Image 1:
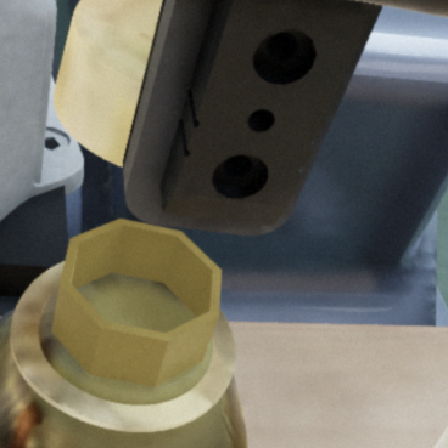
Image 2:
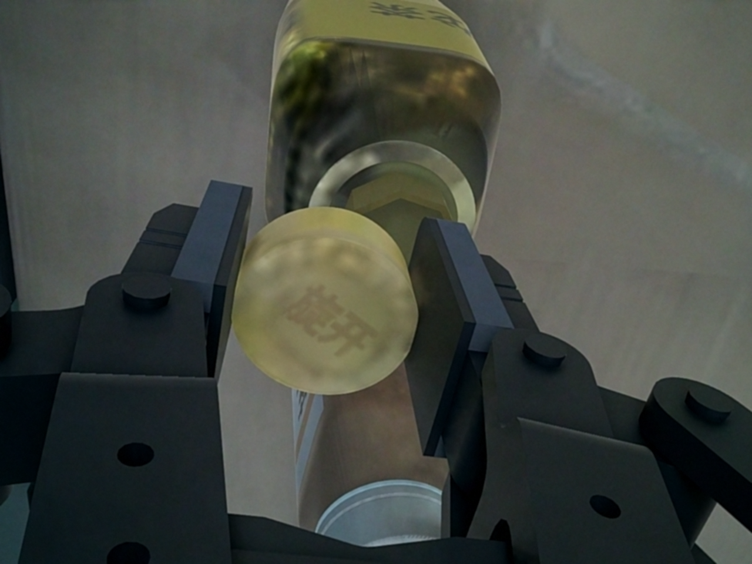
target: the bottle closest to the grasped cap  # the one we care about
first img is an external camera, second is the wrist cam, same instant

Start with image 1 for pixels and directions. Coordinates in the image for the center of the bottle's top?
[142, 276]

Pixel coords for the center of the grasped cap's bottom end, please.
[154, 116]

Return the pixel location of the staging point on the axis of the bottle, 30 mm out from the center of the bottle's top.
[187, 106]

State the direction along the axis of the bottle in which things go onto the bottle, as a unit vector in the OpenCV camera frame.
[-0.21, 0.66, 0.72]

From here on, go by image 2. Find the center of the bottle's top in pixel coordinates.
[400, 249]

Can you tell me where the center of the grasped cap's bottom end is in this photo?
[322, 282]

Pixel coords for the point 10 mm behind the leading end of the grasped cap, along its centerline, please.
[322, 311]

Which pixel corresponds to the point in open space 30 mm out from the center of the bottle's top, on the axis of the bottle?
[418, 333]

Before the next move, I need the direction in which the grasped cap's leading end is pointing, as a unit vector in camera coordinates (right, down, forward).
[-0.05, -0.46, 0.88]

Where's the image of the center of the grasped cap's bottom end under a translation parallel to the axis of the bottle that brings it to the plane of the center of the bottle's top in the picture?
[322, 239]

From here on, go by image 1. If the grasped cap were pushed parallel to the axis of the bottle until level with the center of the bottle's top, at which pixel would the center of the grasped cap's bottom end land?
[133, 205]

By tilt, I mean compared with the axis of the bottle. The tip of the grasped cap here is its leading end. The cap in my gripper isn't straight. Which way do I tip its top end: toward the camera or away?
Toward the camera.

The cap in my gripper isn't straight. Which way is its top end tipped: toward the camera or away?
Away from the camera.

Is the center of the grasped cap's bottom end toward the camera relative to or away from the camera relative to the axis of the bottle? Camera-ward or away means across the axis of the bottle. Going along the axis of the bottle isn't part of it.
away

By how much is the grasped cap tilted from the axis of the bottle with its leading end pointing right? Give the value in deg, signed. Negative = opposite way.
-1

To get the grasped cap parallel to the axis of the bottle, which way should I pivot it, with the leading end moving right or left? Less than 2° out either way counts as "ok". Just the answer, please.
ok
